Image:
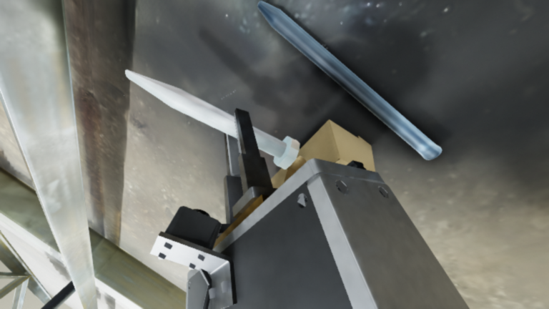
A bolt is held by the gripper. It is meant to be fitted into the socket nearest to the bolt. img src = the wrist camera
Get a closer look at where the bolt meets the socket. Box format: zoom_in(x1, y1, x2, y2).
zoom_in(150, 70, 340, 260)
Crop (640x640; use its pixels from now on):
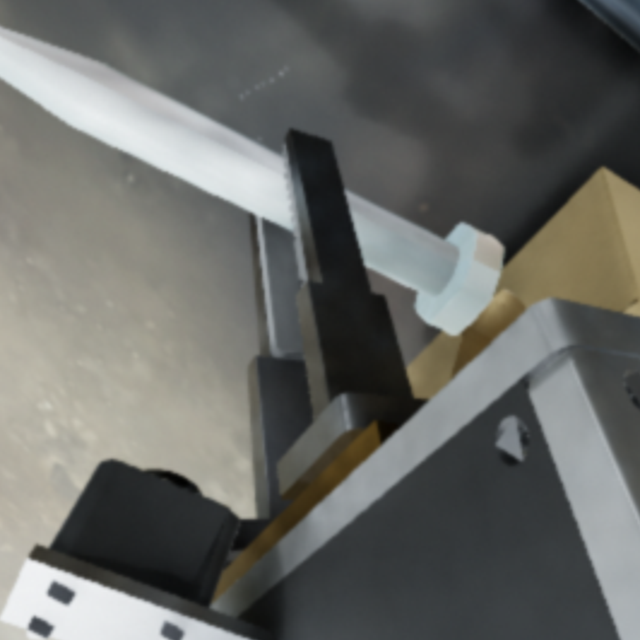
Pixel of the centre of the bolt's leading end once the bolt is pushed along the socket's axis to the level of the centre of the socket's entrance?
(507, 304)
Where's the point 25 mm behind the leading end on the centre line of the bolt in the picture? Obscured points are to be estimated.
(407, 253)
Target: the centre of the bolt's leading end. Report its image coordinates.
(475, 287)
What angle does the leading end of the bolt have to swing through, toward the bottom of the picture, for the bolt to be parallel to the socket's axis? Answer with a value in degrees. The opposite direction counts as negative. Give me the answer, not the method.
1
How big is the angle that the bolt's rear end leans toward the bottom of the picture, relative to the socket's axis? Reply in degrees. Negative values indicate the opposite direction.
1
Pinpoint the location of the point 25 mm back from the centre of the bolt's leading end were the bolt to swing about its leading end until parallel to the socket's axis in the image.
(407, 251)
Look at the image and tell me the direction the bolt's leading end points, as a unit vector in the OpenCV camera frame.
[0.85, 0.41, 0.33]
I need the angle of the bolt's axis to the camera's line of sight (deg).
66
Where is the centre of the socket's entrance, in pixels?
(486, 347)
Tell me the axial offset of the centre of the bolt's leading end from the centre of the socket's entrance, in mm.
12.3
